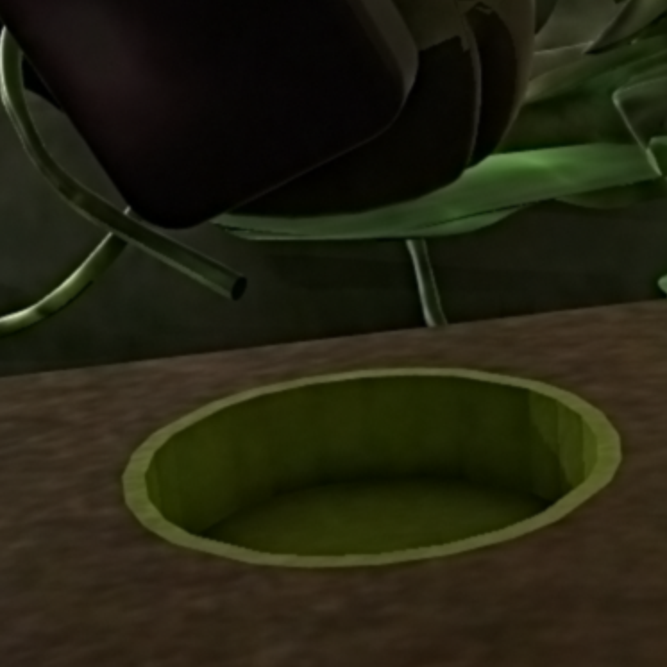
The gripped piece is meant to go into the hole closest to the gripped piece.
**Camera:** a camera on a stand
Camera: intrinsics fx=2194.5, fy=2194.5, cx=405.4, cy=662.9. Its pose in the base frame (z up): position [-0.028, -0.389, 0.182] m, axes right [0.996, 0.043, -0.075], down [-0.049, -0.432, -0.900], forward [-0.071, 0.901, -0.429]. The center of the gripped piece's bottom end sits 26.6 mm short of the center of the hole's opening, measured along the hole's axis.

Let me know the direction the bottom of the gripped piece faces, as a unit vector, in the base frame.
[-0.10, 0.22, -0.97]
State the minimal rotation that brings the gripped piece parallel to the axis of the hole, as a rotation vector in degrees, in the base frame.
[-13, -6, 0]
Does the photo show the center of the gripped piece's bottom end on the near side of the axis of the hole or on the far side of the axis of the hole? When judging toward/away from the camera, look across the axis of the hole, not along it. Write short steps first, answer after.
Bottom at [297, 126], hole at [370, 456]
Gap along the axis ≈ 26.6 mm
Pushed straight in, it lands at [327, 445]
Its miss has a component of 14.1 px to the far side
Scale that way ≈ 4.09 px/mm
Offset = 14.1 / 4.09 = 3.4 mm
Answer: far side
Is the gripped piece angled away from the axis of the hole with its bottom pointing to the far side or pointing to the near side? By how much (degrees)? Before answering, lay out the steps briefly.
If it were straight, the gripped piece would be seen about 79° from end-on
It's seen about 65° from end-on
Its upper end leans 79 - 65 = 14° to the near side, so its bottom points to the far side
Answer: far side, 14 degrees
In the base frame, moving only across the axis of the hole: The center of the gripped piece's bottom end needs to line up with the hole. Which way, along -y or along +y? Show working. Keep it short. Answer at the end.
Move right ≈ 3.5 mm, along [1.00, 0.10, 0.00]
Move to the far side ≈ -3.5 mm, along [-0.10, 1.00, 0.00]
y: 3.5 × 0.1 + -3.5 × 1.0 = -3.2 mm
Answer: -y
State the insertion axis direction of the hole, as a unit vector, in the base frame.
[0.00, 0.00, -1.00]
